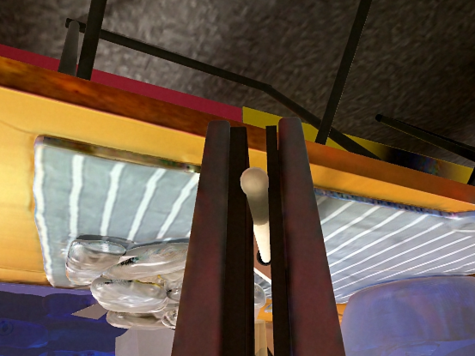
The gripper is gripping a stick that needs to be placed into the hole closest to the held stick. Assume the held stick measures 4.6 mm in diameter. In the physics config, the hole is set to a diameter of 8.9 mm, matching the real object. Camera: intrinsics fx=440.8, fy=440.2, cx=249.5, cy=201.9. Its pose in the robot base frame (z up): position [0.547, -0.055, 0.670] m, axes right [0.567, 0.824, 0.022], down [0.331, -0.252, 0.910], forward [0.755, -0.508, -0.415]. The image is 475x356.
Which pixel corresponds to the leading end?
(266, 258)
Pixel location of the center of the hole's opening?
(265, 256)
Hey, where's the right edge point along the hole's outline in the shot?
(274, 256)
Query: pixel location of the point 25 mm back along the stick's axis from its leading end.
(265, 254)
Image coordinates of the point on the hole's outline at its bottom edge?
(265, 264)
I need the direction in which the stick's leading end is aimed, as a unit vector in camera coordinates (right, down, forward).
[0.05, 0.20, 0.98]
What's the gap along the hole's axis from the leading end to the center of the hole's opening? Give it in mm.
Unclear when looking along the axis: probably 0 to 11 mm. A side view would help.
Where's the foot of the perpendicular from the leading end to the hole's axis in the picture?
(265, 255)
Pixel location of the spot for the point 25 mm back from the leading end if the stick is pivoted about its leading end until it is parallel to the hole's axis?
(266, 254)
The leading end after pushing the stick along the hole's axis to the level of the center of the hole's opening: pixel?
(265, 259)
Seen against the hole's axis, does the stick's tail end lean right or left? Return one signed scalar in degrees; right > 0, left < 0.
-1
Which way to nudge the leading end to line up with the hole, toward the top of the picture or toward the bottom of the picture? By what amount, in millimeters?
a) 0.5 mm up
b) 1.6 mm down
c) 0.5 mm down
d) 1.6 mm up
d
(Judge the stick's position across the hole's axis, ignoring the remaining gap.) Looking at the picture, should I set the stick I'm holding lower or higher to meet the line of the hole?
higher
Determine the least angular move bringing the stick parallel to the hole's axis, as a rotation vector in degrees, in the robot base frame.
[-1, 0, -1]
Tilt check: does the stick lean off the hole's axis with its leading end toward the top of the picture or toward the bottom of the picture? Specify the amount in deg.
1 degree up
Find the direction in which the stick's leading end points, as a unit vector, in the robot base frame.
[0.83, -0.51, -0.22]
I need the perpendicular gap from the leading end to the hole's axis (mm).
1.6
